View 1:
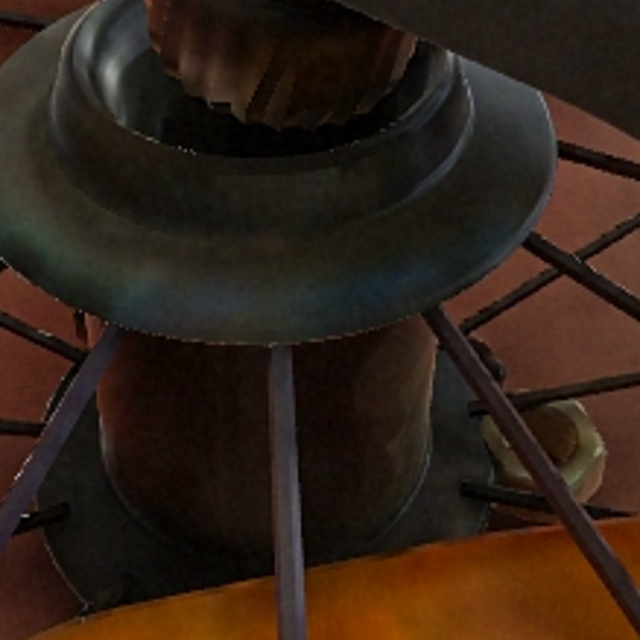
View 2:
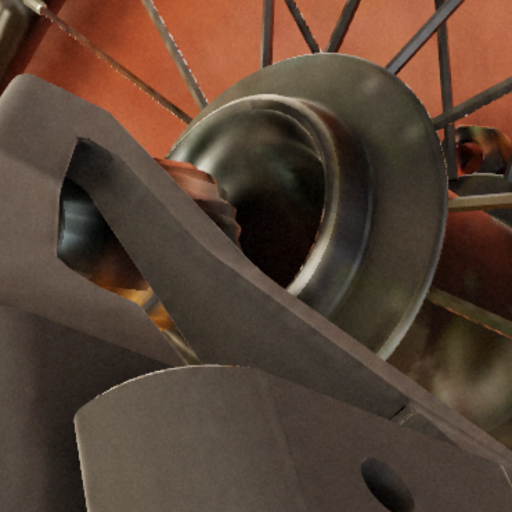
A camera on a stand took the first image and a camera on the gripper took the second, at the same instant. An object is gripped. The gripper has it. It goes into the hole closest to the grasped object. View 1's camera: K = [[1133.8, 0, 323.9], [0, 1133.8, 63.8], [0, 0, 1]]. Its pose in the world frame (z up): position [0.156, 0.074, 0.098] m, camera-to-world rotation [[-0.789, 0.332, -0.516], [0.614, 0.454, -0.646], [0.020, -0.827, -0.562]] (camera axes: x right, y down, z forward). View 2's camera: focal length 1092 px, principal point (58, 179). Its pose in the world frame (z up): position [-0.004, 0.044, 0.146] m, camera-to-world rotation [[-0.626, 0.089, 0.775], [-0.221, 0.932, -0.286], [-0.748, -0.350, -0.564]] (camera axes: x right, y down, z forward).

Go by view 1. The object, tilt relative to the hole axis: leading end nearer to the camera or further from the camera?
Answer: Further
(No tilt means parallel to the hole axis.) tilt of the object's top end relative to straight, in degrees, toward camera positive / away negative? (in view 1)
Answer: +10°
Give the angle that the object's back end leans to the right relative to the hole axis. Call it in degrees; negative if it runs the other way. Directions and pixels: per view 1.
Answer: +10
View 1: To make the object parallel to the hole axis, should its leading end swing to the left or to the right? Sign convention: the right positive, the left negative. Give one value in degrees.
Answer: +10
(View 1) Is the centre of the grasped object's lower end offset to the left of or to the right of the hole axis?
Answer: Right
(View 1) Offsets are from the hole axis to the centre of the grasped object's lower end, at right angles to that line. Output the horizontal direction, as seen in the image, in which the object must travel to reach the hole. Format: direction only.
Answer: left
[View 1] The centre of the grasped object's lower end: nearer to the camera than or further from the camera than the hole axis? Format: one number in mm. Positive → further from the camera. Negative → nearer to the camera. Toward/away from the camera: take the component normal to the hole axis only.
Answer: -6.6
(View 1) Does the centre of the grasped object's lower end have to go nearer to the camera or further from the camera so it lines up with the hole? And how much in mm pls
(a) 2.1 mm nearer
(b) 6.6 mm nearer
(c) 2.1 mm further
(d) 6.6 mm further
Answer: d
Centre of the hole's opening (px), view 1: (260, 42)
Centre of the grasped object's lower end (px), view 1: (275, 44)
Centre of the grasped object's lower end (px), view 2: (183, 247)
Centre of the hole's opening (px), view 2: (224, 214)
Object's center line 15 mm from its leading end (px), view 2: (107, 238)
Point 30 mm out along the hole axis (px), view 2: (70, 137)
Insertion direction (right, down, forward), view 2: [0.75, 0.35, 0.56]
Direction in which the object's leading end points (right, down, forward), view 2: [0.75, 0.12, 0.65]
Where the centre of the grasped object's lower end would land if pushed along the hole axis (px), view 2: (203, 256)
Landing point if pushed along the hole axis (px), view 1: (275, 81)
